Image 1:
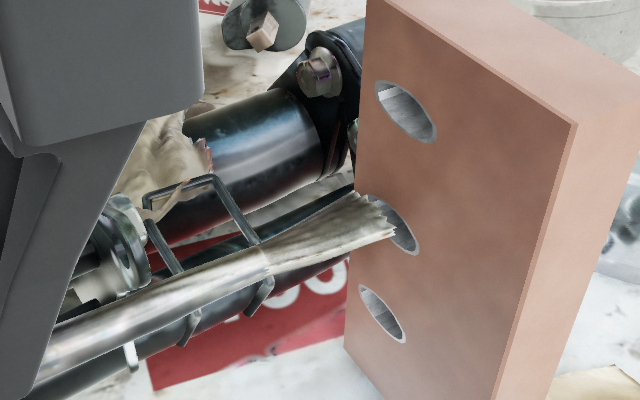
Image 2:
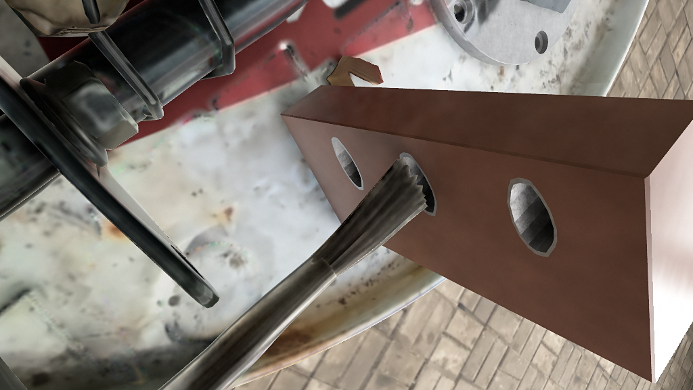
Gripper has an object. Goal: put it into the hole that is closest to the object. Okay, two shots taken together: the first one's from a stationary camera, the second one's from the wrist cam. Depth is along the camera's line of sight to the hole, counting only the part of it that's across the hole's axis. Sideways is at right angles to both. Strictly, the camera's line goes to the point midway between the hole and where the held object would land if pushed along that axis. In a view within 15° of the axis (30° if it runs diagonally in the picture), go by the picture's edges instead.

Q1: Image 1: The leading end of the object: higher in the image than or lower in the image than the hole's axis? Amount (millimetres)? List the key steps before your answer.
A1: Leading end at (376, 211), hole at (391, 223)
Gap along the axis ≈ 1.9 mm
Pushed straight in, it lands at (383, 208)
Its miss has a component of 16.9 px up in the image
Scale that way ≈ 4.29 px/mm
Offset = 16.9 / 4.29 = 3.9 mm
Final answer: higher, 3.9 mm

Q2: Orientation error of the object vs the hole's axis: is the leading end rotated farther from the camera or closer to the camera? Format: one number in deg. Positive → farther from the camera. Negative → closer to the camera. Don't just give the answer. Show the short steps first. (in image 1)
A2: If it were straight, the object would be seen about 62° from end-on
It's seen about 62° from end-on
Its tail end leans 62 - 62 = 0°
Final answer: 0

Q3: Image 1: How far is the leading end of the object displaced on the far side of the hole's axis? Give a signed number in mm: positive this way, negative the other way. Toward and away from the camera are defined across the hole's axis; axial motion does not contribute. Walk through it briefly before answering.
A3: Image 1: leading end at (376, 211), hole at (391, 223)
Image 2: leading end at (415, 181), hole at (418, 185)
Let g be the gap along the axis, d the offset away from image 1's camera, and s the offset downward in image 1
s ≈ -3.9 mm
In image 1 it looks 2.1 mm out along the axis: 0.87 g + 0.48 d + 0.01 s = 2.1
In image 2 it looks -1.5 mm across the axis (down is positive): -0.99 d + 0.17 s = -1.5
Solving: g = 2.0 mm, d = 0.8 mm
Final answer: 0.8

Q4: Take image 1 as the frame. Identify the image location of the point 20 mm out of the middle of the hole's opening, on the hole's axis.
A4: (318, 254)

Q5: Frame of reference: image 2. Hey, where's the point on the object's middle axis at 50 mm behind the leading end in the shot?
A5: (254, 323)

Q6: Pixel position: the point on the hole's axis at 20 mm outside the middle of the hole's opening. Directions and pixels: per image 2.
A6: (364, 235)

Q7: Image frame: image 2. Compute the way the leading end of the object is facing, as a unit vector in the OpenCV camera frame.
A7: [0.72, -0.60, 0.34]

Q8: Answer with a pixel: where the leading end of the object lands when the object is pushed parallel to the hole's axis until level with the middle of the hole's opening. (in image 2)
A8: (420, 176)
